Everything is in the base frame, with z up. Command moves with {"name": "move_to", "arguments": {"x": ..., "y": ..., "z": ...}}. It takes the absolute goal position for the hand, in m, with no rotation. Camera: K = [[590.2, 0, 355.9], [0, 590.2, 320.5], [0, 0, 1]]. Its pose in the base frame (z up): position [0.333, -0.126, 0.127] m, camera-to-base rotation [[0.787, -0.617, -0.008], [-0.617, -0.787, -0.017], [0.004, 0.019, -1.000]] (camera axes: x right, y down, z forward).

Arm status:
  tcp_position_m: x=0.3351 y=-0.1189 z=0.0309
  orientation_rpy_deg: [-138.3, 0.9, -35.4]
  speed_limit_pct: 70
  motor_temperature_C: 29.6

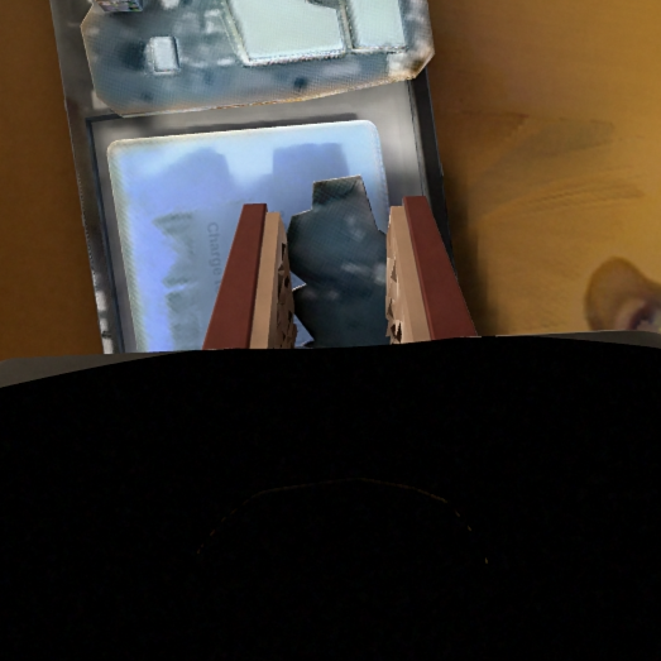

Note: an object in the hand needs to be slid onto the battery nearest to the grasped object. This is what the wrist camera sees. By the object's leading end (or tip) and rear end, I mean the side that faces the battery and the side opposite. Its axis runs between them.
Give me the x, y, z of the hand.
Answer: x=0.3351 y=-0.1189 z=0.0309
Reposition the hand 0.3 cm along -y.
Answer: {"name": "move_to", "arguments": {"x": 0.3351, "y": -0.1219, "z": 0.0309}}
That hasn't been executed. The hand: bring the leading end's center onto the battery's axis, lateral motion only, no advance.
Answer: {"name": "move_to", "arguments": {"x": 0.3235, "y": -0.1082, "z": 0.0309}}
